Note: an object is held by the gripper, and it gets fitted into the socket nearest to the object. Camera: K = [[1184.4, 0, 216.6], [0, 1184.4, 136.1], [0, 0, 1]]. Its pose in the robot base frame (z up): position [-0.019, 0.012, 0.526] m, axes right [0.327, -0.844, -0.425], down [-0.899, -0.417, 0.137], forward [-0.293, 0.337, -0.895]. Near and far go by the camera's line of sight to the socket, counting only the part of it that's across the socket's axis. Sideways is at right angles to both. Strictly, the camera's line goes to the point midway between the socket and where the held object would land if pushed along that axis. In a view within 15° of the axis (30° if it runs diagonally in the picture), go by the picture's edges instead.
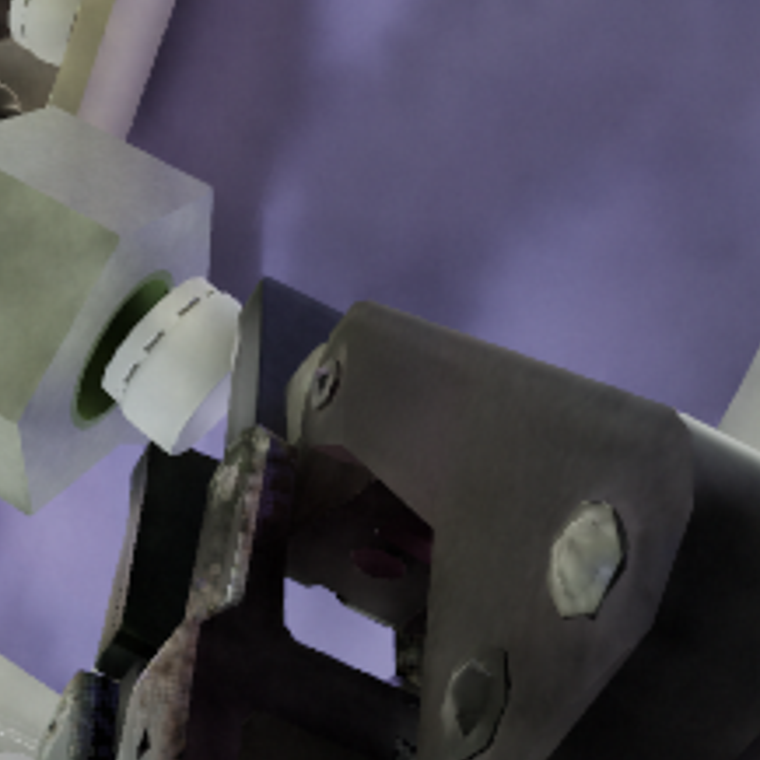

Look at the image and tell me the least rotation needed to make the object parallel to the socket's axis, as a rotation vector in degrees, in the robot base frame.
[2, 0, 12]

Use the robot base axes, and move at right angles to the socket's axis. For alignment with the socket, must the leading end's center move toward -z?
Yes

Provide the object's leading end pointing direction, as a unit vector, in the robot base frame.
[0.21, 0.98, -0.04]

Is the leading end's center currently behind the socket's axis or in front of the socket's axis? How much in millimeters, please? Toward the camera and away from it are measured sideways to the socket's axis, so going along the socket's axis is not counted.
In front, 4 mm

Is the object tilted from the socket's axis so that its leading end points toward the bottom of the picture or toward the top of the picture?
Up

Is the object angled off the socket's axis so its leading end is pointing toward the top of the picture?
Yes

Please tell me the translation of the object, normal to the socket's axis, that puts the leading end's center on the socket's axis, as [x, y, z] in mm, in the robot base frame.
[-5.4, 0.0, -1.4]

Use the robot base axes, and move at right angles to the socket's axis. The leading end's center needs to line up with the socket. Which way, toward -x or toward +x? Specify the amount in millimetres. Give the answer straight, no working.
-x, 5 mm

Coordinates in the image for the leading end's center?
(153, 333)

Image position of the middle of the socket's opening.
(124, 349)

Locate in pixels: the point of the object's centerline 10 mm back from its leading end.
(206, 380)

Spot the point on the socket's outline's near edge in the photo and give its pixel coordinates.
(101, 336)

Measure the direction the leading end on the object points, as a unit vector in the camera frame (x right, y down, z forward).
[-0.74, -0.60, 0.30]

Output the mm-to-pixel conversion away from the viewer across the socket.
2.2

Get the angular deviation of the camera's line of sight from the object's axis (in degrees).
76°

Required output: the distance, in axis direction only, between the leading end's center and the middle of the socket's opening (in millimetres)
4 mm

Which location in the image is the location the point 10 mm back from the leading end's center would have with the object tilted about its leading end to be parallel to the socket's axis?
(213, 367)

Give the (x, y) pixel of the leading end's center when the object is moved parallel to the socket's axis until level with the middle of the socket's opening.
(131, 320)
